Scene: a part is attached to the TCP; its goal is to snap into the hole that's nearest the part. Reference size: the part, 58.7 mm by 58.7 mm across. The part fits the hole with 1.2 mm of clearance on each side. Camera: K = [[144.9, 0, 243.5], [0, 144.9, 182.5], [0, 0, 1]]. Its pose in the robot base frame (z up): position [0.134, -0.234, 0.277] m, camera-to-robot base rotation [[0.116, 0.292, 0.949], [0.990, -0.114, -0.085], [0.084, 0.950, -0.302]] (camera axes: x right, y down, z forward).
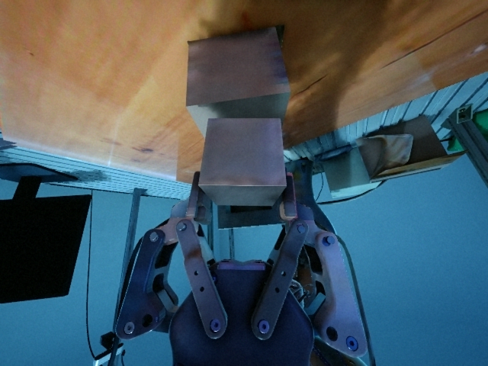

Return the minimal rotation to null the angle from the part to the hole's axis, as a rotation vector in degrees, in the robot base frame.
[0, 4, 6]
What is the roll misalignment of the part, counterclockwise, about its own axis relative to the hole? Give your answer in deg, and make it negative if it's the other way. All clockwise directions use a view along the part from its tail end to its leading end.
-6
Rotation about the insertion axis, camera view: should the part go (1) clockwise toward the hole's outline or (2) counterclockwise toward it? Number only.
2
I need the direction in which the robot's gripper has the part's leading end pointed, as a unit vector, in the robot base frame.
[0.99, -0.10, 0.07]
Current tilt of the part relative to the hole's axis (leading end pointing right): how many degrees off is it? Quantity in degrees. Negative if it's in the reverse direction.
-6
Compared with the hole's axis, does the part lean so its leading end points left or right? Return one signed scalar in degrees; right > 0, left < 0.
-6
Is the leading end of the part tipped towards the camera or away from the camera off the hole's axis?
Towards
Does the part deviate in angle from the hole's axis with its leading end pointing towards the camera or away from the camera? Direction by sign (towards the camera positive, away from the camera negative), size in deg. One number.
3
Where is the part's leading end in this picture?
[244, 179]
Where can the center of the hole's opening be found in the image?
[246, 188]
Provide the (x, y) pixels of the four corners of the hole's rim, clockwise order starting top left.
[223, 170], [265, 165], [271, 209], [225, 213]
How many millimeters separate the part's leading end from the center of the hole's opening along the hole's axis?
Unclear at this size: probably 26 to 47 mm. A closer look would settle it.
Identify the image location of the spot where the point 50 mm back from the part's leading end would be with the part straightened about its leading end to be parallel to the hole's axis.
[237, 159]
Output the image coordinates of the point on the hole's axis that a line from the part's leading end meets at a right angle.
[242, 179]
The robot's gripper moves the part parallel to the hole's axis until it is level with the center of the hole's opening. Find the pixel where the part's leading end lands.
[247, 188]
